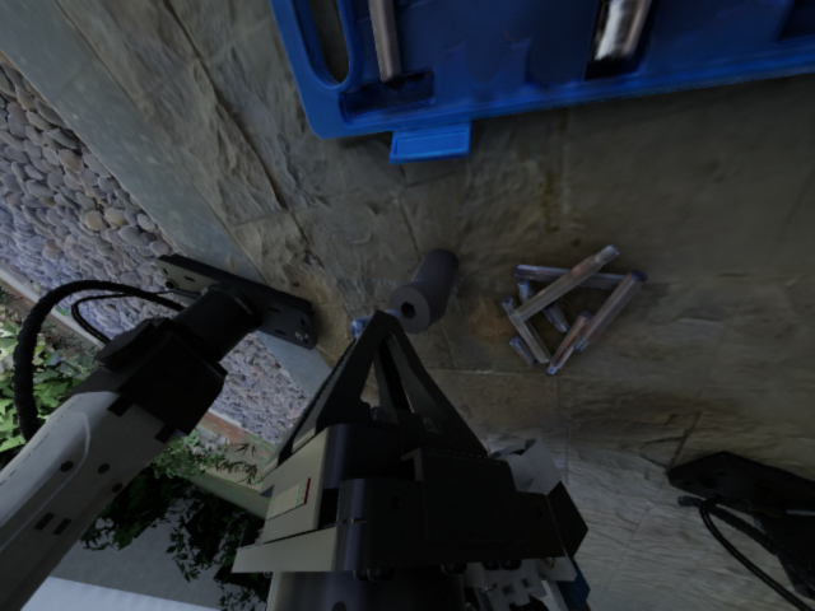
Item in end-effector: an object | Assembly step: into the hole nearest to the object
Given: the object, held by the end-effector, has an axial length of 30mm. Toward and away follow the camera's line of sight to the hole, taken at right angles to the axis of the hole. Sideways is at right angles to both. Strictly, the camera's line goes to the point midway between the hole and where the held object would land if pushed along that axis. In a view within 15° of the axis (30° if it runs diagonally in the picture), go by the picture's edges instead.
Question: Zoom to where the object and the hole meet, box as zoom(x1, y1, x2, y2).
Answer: zoom(320, 260, 450, 390)
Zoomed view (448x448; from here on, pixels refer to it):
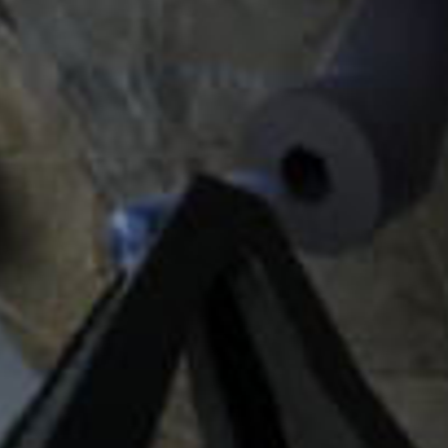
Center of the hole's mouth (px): (305, 176)
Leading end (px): (257, 199)
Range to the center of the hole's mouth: 17.5 cm
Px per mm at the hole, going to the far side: 4.0
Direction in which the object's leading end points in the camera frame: [0.63, -0.18, 0.76]
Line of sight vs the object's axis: 44.3°
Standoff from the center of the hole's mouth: 14.0 mm
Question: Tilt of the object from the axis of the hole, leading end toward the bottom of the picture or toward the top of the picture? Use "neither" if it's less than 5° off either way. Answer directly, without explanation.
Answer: Down
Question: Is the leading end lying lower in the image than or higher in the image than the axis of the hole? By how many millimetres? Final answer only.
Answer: 0.5 mm higher
